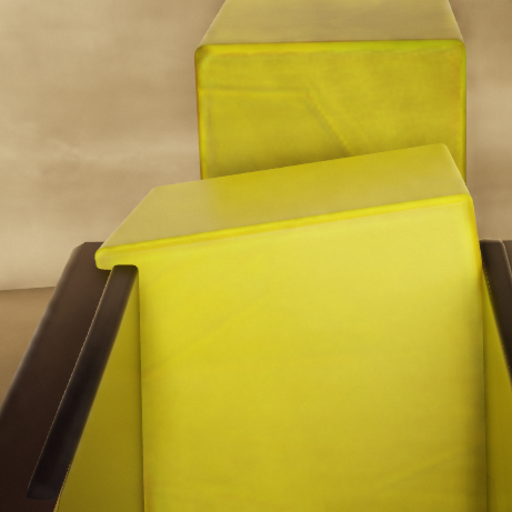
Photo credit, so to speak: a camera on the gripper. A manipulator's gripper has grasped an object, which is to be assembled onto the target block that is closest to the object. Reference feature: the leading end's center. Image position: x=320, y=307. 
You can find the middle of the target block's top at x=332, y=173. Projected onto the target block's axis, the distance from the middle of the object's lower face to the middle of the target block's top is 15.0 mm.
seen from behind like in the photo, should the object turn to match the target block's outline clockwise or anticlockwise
clockwise
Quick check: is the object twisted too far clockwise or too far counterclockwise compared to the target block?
counterclockwise
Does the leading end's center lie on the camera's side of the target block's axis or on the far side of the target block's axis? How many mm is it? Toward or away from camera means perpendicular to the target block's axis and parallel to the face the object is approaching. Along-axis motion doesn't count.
9.0 mm to the far side
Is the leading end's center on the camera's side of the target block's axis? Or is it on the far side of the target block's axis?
Far side
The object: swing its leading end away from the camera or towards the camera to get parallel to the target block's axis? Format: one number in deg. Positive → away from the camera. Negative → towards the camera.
-8
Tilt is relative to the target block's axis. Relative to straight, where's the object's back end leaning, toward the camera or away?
It's leaning toward the camera.
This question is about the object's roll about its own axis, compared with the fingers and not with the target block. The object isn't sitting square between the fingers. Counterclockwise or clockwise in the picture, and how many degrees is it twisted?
Counterclockwise, 9°
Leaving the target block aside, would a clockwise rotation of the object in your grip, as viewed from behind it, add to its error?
No
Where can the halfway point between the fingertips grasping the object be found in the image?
x=318, y=351
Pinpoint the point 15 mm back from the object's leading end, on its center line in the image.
x=316, y=353
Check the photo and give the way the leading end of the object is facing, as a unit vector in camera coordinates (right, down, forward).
[0.03, -0.12, 0.99]
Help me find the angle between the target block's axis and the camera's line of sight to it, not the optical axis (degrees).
18
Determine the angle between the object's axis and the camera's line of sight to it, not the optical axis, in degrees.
16
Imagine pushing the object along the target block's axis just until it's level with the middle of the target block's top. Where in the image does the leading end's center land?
x=324, y=251
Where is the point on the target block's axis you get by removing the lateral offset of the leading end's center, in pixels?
x=329, y=221
